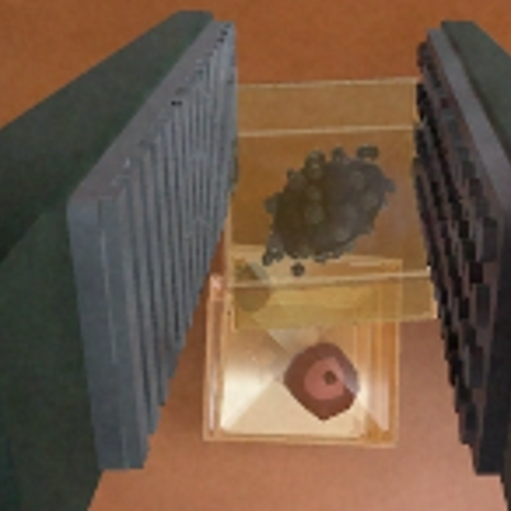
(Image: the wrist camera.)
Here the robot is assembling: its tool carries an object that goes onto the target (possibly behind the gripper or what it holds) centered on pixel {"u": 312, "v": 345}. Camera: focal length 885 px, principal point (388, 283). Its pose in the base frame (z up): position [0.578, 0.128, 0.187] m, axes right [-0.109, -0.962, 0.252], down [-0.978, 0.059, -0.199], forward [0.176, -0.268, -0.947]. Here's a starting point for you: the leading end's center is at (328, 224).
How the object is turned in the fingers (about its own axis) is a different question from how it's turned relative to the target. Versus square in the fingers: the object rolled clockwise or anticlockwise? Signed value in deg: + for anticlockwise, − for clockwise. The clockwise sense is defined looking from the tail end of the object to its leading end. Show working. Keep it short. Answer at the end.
Across its leading end, its midline runs from (227, 230) to (426, 218)
Square in the fingers, that would run from (227, 222) to (427, 226)
So it's rolled about 5° anticlockwise
Answer: 5

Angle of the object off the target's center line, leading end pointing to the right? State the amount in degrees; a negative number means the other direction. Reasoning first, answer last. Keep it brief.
Leading end at (328, 224)
10 mm back along its center line: (327, 195)
If it were straight, that would be at (341, 205)
The difference has a component of 14.0 px to the left
At about 7.2 px/mm, that's 14.0 / 7.2 = 1.9 mm
Its tail end leans asin(1.9 / 10) = 11° that way, so its leading end points to the right
Answer: 11

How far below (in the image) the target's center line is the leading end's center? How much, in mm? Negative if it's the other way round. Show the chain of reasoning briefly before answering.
Leading end at (328, 224), target at (312, 345)
Gap along the axis ≈ 16.8 mm
Pushed straight on, it lands at (309, 251)
Its miss has a component of 93.6 px toward the top of the picture
Scale that way ≈ 5.99 px/mm
Offset = 93.6 / 5.99 = 15.6 mm
Answer: -15.6

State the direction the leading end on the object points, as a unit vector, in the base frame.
[-0.16, -0.18, -0.97]

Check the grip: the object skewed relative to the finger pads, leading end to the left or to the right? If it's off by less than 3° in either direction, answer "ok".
ok

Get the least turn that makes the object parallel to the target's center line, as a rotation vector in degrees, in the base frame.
[10, -9, 0]

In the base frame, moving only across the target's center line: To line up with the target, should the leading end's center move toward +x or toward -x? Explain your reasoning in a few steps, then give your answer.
Move to the right ≈ 0.9 mm, along [-0.11, -0.99, 0.00]
Move toward the bottom of the picture ≈ 15.6 mm, along [-0.99, 0.11, 0.00]
x: 0.9 × -0.11 + 15.6 × -0.99 = -15.5 mm
Answer: -x

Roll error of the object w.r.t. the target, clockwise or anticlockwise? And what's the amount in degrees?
Anticlockwise, 6°

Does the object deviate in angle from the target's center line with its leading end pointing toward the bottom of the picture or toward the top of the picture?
Down

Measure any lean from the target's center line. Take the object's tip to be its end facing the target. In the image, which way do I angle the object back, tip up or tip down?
Tip up
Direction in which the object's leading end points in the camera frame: [-0.06, 0.34, 0.94]
